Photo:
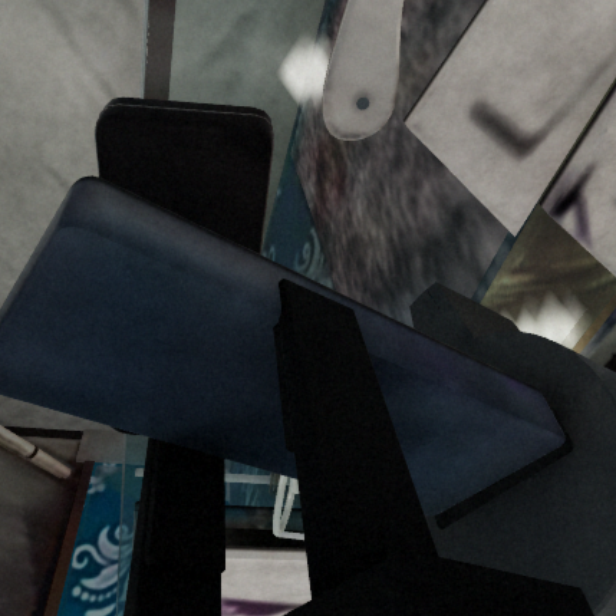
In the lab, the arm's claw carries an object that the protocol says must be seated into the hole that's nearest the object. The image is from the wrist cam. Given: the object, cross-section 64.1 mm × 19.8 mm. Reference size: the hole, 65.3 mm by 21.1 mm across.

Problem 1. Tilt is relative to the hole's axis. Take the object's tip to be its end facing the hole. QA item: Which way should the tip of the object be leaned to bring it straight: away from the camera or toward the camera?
The tip should be leaned 4° toward the camera.
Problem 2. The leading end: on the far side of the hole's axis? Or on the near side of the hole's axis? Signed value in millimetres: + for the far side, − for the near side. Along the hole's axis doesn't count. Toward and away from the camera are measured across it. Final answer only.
-1.6
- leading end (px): (486, 457)
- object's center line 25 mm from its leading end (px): (439, 439)
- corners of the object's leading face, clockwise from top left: (419, 467), (540, 391), (569, 443), (435, 518)
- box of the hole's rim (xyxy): [423, 393, 576, 531]
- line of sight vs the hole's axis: 41 degrees
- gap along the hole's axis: 4.7 mm
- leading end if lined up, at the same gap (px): (481, 461)
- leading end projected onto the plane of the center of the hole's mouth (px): (495, 460)
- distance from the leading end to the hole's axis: 2.7 mm
